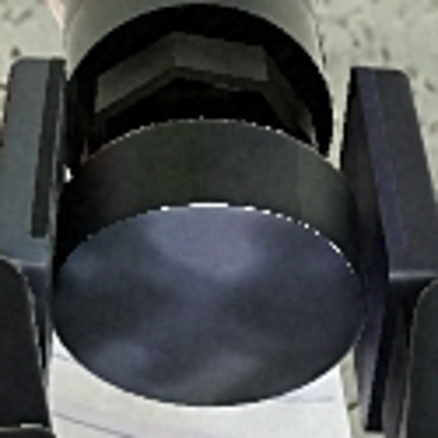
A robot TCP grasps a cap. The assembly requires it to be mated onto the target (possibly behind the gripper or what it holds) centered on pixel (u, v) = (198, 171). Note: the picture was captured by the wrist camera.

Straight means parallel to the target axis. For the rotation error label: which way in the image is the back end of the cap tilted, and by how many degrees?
Left, 3°
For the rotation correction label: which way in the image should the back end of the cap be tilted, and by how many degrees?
Right, 3°
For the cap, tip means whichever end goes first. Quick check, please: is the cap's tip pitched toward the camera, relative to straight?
Yes
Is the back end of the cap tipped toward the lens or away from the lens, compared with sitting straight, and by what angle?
Away from the lens, 15°
